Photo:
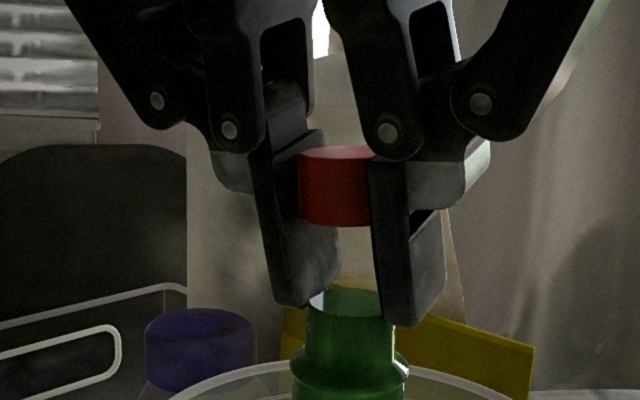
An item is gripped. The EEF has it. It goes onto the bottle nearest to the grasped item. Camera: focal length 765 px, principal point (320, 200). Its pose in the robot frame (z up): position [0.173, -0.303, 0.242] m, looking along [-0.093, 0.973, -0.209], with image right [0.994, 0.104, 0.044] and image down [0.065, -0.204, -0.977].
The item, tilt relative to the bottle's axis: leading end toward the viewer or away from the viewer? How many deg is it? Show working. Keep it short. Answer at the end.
Leading end at (353, 215)
10 mm back along its center line: (352, 170)
If it were straight, that would be at (355, 171)
The difference has a component of 0.1 px away from the viewer
At about 0.78 px/mm, that's 0.1 / 0.78 = 0.1 mm
Its top leans asin(0.1 / 10) = 1° that way, so its leading end points toward the viewer
So: 1° toward
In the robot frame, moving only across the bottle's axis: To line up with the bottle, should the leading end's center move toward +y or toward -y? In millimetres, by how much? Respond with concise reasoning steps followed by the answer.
Move to the right ≈ 0.8 mm, along [1.00, 0.05, 0.00]
Move away from the viewer ≈ 3.0 mm, along [-0.05, 1.00, 0.00]
y: 0.8 × 0.05 + 3.0 × 1.0 = 3.0 mm
So: 3.0 mm +y
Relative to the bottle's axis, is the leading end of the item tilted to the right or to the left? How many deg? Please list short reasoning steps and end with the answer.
Leading end at (353, 215)
10 mm back along its center line: (352, 170)
If it were straight, that would be at (355, 171)
The difference has a component of 3.6 px to the left
At about 4.58 px/mm, that's 3.6 / 4.58 = 0.8 mm
Its top leans asin(0.8 / 10) = 5° that way, so its leading end points to the right
So: 5° right
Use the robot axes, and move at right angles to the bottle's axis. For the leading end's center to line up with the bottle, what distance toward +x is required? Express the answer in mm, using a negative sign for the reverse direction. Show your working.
Move to the right ≈ 0.8 mm, along [1.00, 0.05, 0.00]
Move away from the viewer ≈ 3.0 mm, along [-0.05, 1.00, 0.00]
x: 0.8 × 1.0 + 3.0 × -0.05 = 0.6 mm
So: 0.6
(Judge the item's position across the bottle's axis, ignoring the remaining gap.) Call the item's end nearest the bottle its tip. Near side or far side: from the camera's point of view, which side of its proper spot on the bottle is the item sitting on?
Near side
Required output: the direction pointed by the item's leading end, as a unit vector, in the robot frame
[0.08, -0.01, -1.00]
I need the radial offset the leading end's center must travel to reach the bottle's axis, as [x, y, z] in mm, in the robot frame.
[0.7, 3.0, 0.0]
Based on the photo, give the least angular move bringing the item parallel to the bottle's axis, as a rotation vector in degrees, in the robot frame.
[1, 5, 0]
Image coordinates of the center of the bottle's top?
(352, 301)
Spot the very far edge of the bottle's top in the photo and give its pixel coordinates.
(352, 287)
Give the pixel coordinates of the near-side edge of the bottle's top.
(351, 317)
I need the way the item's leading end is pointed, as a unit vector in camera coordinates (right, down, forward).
[0.03, 0.98, 0.19]
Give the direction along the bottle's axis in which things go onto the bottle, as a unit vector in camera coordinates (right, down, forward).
[-0.04, 0.98, 0.21]
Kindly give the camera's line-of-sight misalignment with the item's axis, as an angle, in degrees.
78
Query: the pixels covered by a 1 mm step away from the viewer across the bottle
1.5
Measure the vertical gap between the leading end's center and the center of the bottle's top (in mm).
21.0
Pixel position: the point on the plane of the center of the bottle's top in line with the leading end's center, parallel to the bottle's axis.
(348, 305)
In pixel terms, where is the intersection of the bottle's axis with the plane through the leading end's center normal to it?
(357, 212)
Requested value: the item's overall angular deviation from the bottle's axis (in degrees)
5
